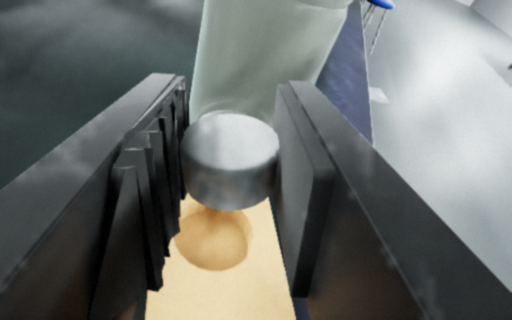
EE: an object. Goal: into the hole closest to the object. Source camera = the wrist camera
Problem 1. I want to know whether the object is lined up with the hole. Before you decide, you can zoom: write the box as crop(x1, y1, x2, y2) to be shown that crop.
crop(100, 80, 330, 310)
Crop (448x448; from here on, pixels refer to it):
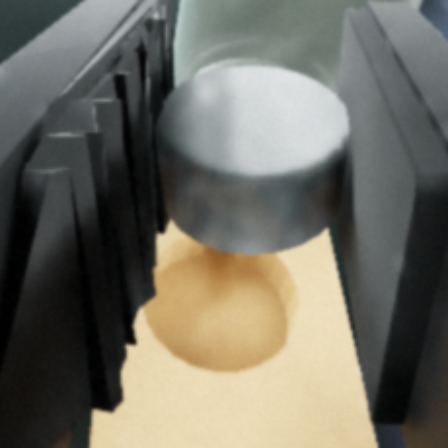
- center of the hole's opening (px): [223, 294]
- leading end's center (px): [253, 192]
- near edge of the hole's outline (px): [198, 368]
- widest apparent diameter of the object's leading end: 178 px
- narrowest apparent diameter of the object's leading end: 120 px
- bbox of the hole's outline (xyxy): [141, 230, 299, 371]
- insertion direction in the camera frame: [-0.28, 0.69, 0.67]
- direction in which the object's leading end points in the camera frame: [-0.07, 0.78, 0.62]
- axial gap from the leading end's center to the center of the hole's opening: 34.3 mm
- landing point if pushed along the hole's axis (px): [211, 314]
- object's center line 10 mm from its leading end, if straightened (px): [270, 143]

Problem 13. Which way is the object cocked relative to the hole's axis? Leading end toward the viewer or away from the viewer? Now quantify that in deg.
toward, 4 degrees

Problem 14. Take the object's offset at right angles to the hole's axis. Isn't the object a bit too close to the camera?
Yes

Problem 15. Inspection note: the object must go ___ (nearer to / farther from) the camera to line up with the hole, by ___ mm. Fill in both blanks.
Farther from, 4.6 mm

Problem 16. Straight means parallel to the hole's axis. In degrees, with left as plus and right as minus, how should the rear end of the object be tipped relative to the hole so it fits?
-13°

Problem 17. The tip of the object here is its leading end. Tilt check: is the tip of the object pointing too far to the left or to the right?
right
